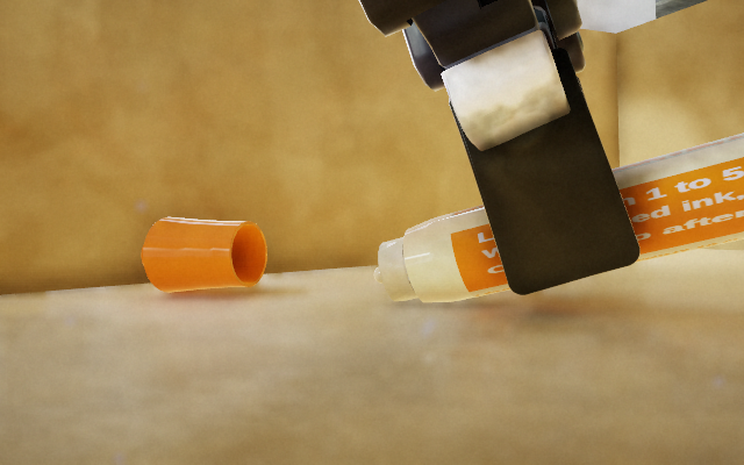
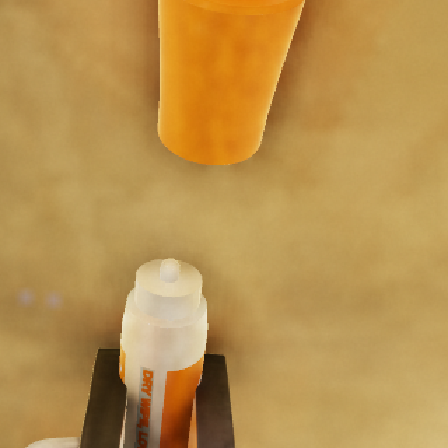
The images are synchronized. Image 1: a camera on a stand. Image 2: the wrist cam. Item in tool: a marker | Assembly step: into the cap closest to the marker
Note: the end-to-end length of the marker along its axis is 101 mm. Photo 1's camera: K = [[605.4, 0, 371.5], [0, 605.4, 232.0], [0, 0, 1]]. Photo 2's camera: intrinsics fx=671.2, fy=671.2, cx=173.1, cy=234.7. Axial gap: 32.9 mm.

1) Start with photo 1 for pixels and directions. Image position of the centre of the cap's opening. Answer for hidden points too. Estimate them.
[249, 254]
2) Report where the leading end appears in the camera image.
[374, 276]
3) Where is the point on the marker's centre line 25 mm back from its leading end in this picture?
[490, 247]
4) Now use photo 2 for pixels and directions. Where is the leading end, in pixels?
[170, 260]
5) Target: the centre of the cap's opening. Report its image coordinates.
[209, 132]
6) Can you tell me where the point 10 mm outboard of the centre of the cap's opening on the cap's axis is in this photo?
[201, 184]
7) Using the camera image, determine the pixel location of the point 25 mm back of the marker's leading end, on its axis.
[161, 360]
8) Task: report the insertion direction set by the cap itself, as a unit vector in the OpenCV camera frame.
[0.09, -0.71, -0.70]
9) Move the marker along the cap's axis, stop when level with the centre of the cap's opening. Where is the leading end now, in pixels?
[189, 112]
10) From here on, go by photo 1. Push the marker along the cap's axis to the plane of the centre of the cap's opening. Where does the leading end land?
[242, 275]
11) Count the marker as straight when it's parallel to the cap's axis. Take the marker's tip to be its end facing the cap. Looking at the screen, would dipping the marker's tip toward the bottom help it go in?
No
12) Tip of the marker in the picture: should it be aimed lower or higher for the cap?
higher
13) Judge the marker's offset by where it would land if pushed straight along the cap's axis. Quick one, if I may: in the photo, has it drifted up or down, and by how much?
Down, 5 mm
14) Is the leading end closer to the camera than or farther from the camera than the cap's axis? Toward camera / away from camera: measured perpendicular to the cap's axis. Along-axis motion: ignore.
closer
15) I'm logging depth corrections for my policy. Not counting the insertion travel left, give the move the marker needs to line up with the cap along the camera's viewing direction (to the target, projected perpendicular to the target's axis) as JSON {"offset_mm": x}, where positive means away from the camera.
{"offset_mm": 3}
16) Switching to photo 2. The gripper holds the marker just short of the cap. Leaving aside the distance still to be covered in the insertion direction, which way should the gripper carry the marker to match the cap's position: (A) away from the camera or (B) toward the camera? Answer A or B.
B
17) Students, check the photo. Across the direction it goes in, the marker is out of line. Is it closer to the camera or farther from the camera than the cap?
Farther
